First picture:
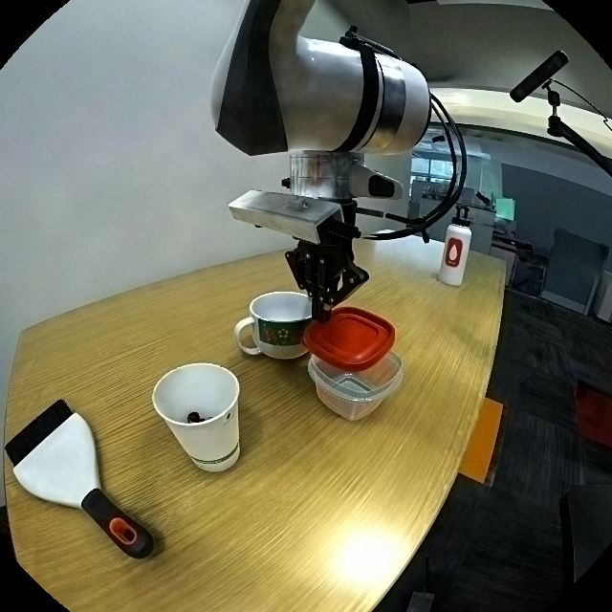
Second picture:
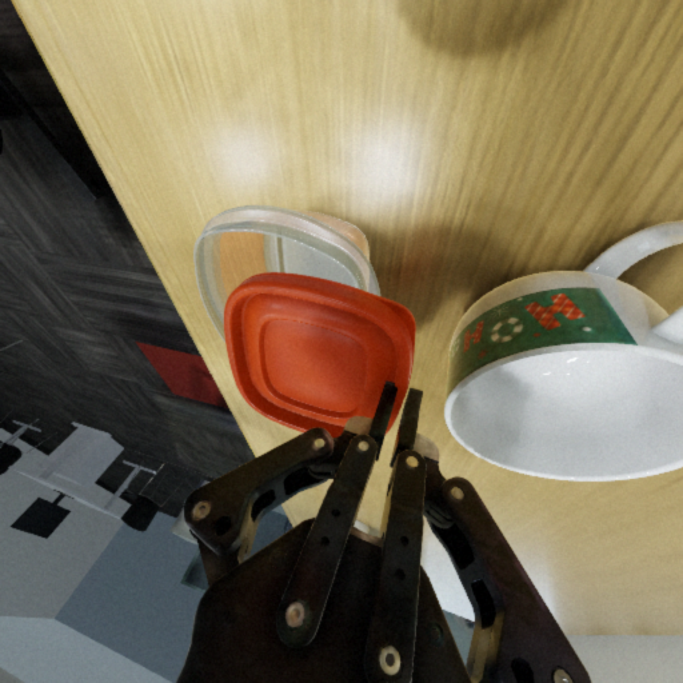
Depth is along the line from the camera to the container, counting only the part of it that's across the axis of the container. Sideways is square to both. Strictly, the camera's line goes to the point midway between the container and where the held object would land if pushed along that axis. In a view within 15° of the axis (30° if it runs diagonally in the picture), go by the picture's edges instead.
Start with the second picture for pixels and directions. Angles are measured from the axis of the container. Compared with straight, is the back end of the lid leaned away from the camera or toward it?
Toward the camera

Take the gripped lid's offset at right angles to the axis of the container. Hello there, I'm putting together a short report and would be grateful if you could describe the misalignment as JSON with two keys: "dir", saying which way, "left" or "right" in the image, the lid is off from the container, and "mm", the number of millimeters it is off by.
{"dir": "right", "mm": 35.0}

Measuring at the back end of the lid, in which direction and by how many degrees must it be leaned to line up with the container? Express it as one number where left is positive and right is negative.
-5°

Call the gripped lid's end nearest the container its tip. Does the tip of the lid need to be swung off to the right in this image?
No.

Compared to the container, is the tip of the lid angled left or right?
Right.
